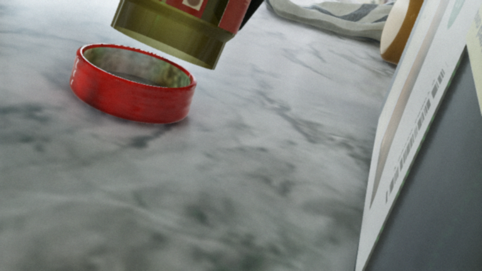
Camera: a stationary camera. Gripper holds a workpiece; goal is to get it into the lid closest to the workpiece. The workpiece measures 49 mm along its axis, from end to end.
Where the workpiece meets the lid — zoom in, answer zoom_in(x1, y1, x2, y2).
zoom_in(80, 0, 310, 230)
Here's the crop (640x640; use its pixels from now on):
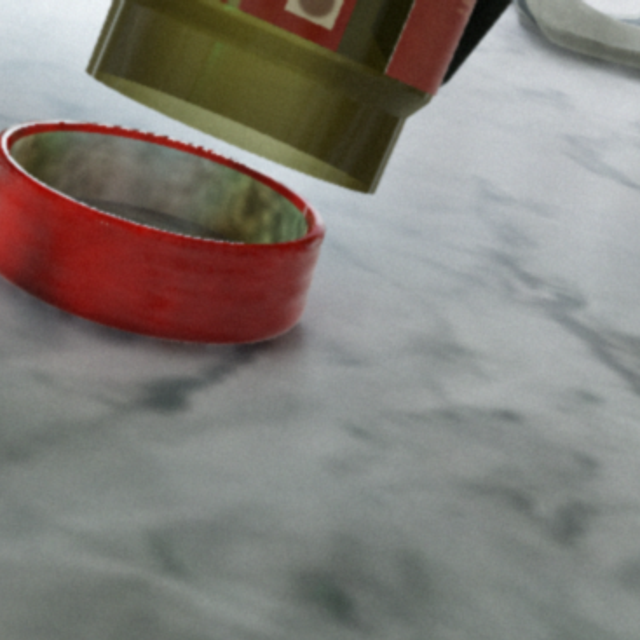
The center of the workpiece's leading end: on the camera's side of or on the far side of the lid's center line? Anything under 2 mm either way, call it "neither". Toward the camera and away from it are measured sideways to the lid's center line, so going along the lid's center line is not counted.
far side
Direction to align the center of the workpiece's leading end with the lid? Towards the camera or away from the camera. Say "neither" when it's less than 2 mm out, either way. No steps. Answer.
towards
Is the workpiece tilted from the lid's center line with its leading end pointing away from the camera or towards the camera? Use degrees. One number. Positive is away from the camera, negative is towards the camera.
-10
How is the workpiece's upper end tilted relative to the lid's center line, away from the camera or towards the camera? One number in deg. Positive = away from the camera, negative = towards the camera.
+10
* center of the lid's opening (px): (164, 179)
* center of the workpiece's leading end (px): (233, 133)
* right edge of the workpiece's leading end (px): (374, 192)
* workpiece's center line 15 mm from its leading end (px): (277, 24)
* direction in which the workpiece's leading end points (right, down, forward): [-0.40, 0.90, 0.16]
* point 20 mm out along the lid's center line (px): (203, 31)
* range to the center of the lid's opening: 19.8 cm
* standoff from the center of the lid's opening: 8 mm
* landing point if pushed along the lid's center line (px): (218, 188)
